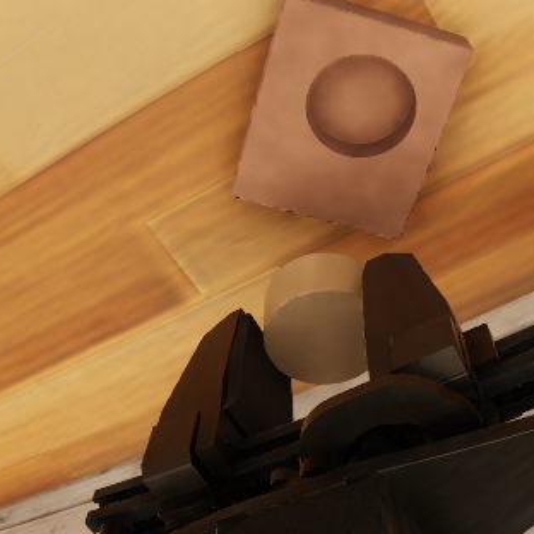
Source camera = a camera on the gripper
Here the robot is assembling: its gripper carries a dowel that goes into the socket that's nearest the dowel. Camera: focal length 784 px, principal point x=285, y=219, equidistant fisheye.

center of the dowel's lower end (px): x=322, y=300
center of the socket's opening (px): x=361, y=107
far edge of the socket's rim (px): x=362, y=157
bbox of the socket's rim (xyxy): [305, 54, 416, 157]
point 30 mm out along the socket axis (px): x=366, y=158
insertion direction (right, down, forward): [0.05, -0.49, 0.87]
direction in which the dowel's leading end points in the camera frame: [-0.01, -0.51, 0.86]
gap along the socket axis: 34 mm
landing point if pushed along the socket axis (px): x=323, y=226
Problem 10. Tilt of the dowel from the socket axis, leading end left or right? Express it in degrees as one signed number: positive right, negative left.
-3
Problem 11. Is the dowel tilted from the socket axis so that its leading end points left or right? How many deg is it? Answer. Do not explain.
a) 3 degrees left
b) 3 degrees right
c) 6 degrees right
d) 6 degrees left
a
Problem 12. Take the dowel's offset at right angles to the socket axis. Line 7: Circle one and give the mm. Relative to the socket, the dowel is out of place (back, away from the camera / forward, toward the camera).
Back, away from the camera, 34 mm
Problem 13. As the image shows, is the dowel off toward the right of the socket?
No
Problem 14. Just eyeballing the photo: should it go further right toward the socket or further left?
It should go further right.
